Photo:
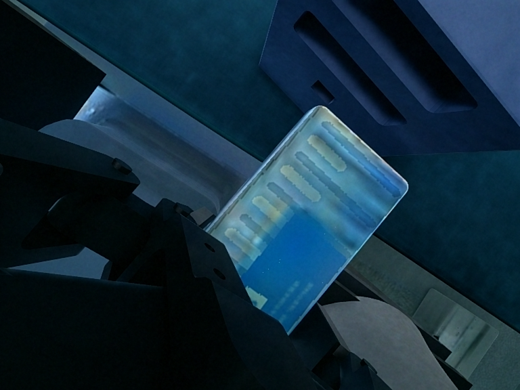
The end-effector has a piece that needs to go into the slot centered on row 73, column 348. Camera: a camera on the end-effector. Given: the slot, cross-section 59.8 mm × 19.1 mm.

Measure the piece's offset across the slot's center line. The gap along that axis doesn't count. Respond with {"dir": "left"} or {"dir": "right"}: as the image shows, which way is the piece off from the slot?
{"dir": "right"}
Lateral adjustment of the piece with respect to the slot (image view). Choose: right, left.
Left
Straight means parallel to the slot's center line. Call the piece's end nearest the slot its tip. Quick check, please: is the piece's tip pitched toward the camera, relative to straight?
No
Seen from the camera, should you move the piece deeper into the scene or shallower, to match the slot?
Shallower
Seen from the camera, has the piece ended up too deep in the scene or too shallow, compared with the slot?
Too deep
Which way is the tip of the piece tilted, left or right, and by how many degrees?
Left, 3 degrees
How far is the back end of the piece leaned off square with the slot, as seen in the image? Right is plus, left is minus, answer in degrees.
3°
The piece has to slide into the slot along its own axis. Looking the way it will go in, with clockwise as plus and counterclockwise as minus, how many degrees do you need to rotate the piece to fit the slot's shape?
+6°
